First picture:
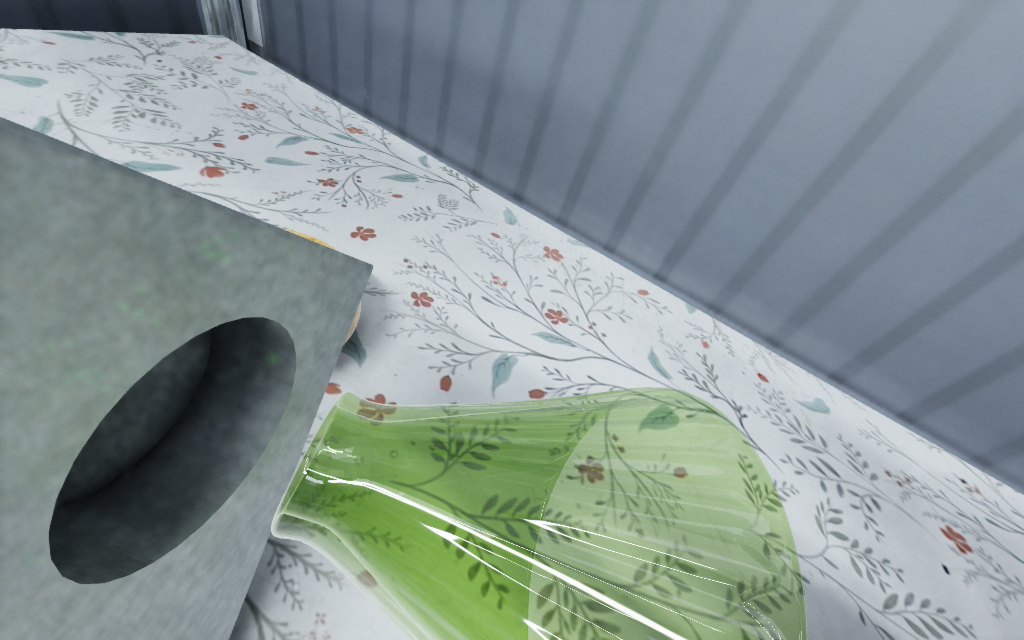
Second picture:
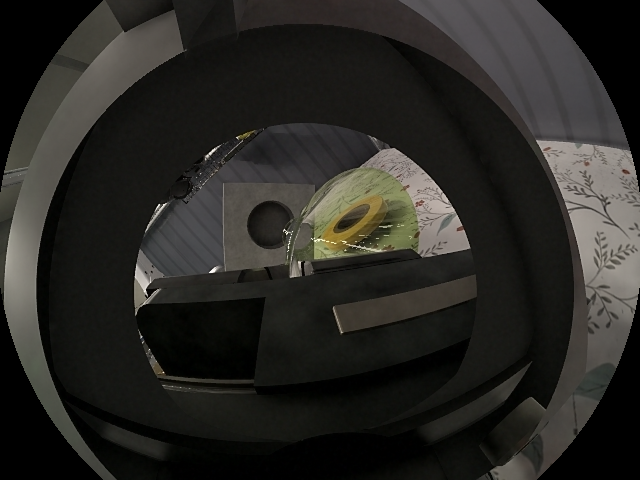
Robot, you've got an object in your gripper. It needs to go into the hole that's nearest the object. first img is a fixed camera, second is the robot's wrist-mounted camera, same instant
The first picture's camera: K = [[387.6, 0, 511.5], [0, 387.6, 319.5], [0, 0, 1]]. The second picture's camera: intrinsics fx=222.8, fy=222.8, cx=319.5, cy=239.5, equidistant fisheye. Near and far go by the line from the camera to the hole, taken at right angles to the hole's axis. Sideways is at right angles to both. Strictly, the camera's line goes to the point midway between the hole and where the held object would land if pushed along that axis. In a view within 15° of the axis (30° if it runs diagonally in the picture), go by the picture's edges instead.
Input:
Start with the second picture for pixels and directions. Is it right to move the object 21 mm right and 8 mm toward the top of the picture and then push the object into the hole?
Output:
Not yet. That move goes the wrong way. Swing the object's rear end 14° left and 5° toward the top of the picture, pivoting on its leading end. Shift the object 21 mm left and 8 mm toward the top of the picture. Then guide it straight in.
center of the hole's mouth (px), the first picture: (210, 436)
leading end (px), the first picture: (309, 455)
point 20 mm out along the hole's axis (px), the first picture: (327, 482)
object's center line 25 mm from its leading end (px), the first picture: (418, 493)
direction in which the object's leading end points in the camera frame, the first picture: [-0.88, -0.42, -0.23]
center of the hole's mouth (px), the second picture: (271, 225)
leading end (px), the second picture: (298, 235)
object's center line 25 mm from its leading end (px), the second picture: (314, 240)
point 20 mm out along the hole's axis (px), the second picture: (274, 226)
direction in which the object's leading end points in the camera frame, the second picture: [-0.54, -0.18, 0.82]
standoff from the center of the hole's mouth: 8 mm
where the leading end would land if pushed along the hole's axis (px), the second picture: (296, 234)
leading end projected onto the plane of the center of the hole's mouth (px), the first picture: (275, 442)
